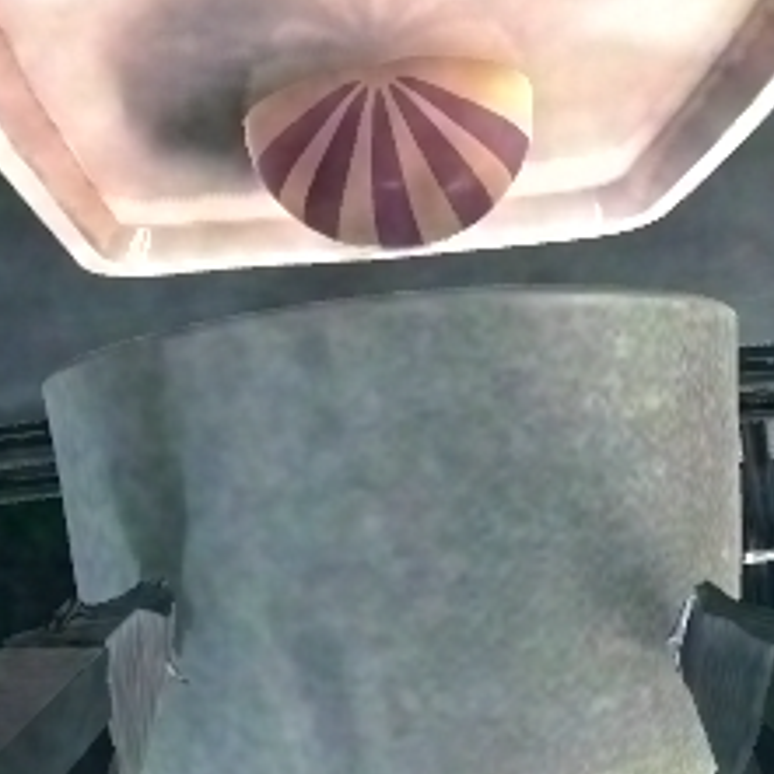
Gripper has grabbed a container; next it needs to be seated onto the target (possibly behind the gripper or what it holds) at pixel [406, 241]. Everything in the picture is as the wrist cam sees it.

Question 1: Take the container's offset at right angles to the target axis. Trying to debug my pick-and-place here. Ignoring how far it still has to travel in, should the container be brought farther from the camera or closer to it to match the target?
Farther

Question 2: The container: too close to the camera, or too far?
Too close

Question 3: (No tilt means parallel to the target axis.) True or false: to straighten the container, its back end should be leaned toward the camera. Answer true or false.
true

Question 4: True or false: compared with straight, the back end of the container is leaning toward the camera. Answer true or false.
false

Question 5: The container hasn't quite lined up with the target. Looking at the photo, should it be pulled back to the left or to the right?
It should be pulled back to the right.
